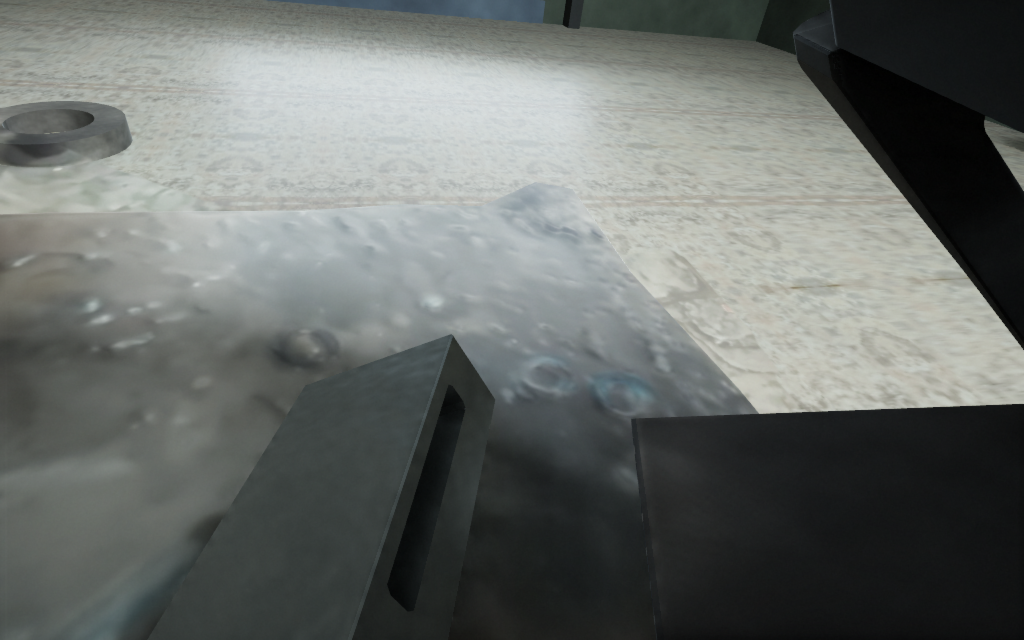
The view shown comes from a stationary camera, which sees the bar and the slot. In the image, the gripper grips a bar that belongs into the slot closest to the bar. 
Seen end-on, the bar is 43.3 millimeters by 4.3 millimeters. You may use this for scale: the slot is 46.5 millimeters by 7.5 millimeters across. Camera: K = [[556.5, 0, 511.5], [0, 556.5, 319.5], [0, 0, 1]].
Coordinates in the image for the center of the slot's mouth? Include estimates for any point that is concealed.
x=434, y=479

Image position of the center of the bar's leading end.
x=641, y=521

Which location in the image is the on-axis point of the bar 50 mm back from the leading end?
x=1003, y=518

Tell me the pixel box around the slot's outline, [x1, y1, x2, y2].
[385, 381, 466, 616]

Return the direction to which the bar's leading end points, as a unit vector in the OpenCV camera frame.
[-0.98, 0.07, 0.17]

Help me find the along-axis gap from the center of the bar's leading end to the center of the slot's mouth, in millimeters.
35.3 mm

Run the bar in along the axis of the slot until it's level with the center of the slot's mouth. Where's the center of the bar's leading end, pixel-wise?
x=449, y=558

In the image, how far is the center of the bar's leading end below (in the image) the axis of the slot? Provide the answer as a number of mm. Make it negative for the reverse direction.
13.9

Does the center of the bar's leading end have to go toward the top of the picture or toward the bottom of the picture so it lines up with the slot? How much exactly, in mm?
up, 13.9 mm

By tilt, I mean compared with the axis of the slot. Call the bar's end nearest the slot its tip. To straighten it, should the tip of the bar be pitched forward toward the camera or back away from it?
The tip should be pitched back away from the camera.

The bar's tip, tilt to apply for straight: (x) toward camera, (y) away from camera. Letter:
y
